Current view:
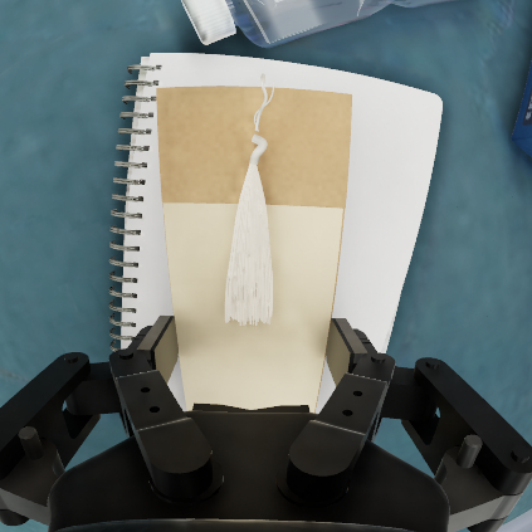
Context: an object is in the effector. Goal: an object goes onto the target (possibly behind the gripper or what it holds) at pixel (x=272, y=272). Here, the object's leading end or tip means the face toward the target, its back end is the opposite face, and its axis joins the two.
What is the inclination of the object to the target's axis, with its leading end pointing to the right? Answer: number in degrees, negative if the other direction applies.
+0.9
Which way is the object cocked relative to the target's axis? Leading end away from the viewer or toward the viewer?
Toward
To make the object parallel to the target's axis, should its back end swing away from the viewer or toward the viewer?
Toward
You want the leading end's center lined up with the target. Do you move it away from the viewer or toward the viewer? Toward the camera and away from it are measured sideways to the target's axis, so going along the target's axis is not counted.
Toward
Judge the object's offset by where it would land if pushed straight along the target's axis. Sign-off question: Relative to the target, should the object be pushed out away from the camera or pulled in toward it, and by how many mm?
In toward the camera, 22.3 mm
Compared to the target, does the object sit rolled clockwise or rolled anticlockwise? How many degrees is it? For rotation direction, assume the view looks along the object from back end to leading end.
Anticlockwise, 7.8°
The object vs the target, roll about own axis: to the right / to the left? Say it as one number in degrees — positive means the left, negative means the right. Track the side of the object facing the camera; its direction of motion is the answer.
+7.8
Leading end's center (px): (252, 334)
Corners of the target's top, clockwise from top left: (151, 46), (442, 96), (357, 446), (121, 415)
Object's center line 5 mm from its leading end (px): (252, 341)
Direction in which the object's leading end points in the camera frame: [0.04, -0.41, 0.91]
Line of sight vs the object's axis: 36.0°
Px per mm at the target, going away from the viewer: 2.0
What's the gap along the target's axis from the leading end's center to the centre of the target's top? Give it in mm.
Hard to tell from nearly end-on: about 22 to 40 mm. A side view would help.
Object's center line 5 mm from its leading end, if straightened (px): (252, 339)
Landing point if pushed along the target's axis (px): (252, 315)
